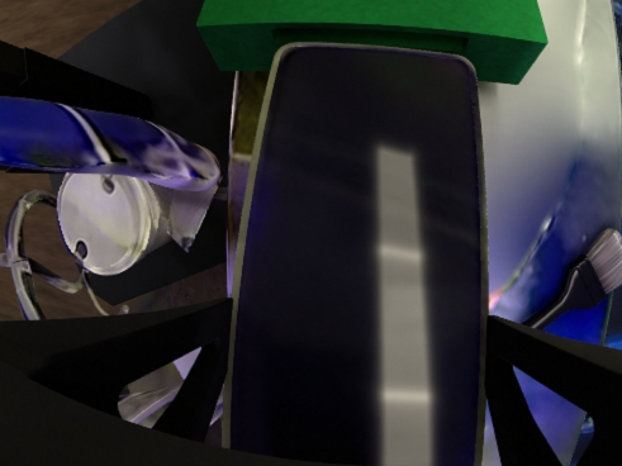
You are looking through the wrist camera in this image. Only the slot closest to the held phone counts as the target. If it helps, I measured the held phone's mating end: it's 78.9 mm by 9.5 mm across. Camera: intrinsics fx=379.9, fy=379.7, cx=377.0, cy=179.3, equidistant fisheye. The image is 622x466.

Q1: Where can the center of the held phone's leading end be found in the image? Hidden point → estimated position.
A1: [376, 51]
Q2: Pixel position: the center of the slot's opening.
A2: [370, 37]
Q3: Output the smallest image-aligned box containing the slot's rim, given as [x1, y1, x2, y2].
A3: [270, 28, 469, 52]
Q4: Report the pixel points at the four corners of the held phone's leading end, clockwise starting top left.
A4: [288, 39], [464, 53], [459, 67], [291, 54]
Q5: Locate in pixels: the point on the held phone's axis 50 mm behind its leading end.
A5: [368, 166]
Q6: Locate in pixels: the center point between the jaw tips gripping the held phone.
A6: [359, 330]
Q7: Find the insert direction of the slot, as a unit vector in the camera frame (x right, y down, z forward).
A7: [0.03, -0.95, 0.30]
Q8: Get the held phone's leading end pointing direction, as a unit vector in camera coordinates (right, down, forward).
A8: [0.05, -0.93, 0.36]
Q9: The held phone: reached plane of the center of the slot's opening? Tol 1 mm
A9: no
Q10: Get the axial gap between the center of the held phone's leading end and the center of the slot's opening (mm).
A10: 5.5 mm
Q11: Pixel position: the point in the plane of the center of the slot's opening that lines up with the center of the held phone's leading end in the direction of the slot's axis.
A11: [376, 41]
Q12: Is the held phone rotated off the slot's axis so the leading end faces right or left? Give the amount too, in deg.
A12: right, 1.6°
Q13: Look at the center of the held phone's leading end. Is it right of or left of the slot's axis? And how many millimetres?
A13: right, 2.7 mm
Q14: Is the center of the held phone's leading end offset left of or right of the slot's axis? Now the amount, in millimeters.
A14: right, 2.7 mm
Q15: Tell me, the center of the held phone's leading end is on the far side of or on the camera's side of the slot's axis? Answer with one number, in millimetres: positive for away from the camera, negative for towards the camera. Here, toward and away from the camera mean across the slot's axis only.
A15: 2.2
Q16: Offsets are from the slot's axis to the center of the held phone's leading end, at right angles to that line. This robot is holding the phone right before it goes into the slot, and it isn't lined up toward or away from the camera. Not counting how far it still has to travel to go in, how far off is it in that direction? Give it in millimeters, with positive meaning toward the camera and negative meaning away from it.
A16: -2.2 mm
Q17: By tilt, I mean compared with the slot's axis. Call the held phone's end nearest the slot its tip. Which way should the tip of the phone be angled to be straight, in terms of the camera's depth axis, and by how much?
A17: Toward the camera, 3.6°
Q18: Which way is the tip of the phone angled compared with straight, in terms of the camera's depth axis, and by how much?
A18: Away from the camera, 3.6°
